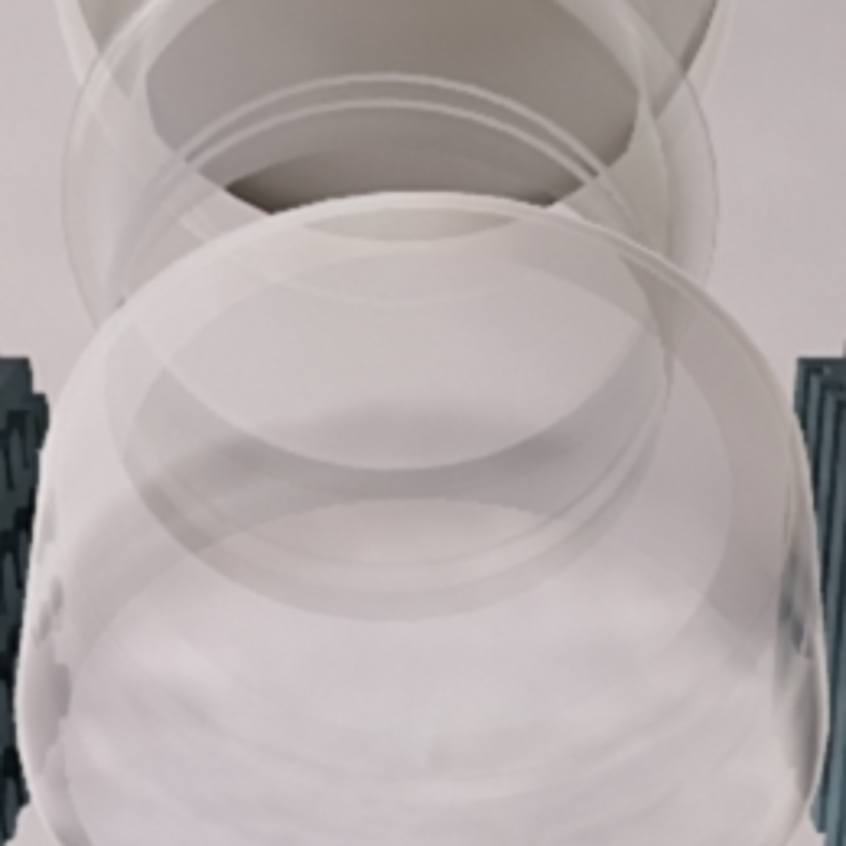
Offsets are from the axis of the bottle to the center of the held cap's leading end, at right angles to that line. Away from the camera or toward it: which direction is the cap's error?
Away from the camera.
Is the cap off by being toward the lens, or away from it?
Away from the lens, 3.0 mm.
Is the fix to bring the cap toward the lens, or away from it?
Toward the lens, 3.0 mm.
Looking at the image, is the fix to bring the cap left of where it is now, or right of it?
The fix is to bring it left.
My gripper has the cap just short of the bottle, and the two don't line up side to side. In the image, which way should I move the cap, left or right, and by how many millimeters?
Left, 2.3 mm
